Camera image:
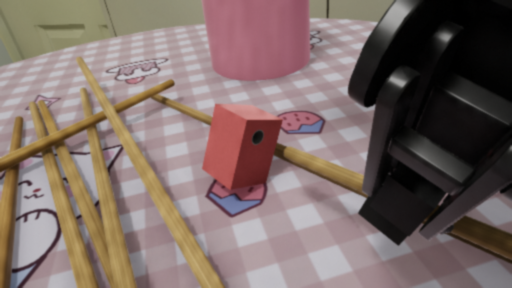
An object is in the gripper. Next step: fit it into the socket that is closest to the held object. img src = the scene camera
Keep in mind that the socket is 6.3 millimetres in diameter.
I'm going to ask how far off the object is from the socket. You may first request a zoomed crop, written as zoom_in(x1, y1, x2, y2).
zoom_in(230, 100, 350, 220)
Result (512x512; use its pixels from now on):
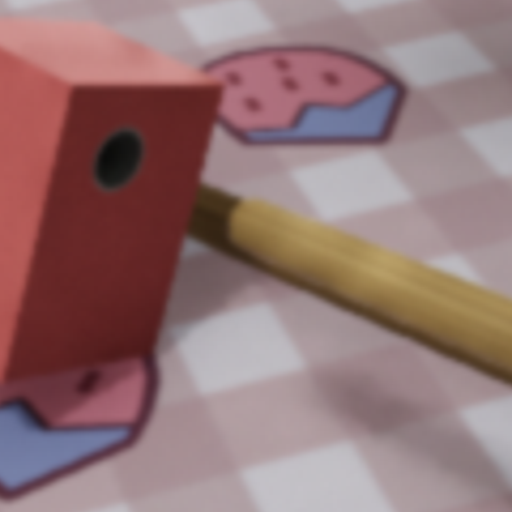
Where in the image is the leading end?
[241, 219]
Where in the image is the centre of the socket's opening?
[118, 159]
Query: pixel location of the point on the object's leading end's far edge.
[256, 227]
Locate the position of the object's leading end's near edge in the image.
[226, 211]
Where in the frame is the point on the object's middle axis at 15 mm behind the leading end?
[363, 271]
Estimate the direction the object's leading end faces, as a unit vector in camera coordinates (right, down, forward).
[-0.67, -0.29, 0.68]
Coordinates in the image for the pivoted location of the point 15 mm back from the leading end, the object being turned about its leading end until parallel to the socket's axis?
[361, 285]
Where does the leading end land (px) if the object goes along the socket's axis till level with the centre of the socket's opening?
[121, 155]
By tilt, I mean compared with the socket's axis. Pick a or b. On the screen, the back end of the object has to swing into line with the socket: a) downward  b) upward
a
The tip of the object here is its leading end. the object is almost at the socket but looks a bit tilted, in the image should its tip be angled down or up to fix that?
its tip should be angled up.
